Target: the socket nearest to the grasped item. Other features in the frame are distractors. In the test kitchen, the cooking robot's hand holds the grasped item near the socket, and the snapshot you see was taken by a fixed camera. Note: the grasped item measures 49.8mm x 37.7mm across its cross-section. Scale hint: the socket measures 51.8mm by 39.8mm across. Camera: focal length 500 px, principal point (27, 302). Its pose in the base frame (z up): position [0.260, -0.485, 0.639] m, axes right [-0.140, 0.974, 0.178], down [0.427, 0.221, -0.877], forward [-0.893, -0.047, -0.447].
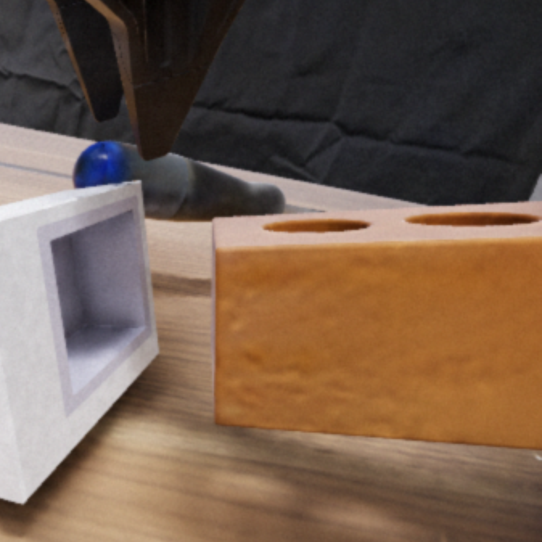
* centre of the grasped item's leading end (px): (212, 306)
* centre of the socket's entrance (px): (106, 292)
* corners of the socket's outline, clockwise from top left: (49, 240), (132, 209), (145, 328), (73, 396)
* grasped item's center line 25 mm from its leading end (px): (329, 307)
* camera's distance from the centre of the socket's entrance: 14.4 cm
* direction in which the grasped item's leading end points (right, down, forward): [-0.94, 0.00, 0.33]
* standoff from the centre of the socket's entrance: 30.0 mm
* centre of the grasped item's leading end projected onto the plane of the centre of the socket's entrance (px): (101, 306)
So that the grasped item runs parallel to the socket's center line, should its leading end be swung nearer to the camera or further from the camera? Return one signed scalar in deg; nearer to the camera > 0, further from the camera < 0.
-14.8
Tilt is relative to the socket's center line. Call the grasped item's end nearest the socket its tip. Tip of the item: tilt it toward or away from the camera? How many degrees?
Away, 14.8°
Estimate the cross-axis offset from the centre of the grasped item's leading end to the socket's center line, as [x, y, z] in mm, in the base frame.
[-4.2, 0.8, 2.6]
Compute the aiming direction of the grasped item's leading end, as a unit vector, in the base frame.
[-0.17, -0.93, -0.31]
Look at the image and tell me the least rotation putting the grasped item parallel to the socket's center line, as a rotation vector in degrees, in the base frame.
[6, 3, -13]
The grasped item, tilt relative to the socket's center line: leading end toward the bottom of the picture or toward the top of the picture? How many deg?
0.0°
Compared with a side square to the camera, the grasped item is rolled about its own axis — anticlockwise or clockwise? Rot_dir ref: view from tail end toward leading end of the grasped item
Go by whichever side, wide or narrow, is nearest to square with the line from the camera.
anticlockwise
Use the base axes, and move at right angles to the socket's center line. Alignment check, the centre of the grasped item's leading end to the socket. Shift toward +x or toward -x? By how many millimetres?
-x, 4.2 mm
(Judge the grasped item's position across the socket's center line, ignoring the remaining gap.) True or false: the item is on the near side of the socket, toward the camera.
True
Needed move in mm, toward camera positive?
-3.2 mm
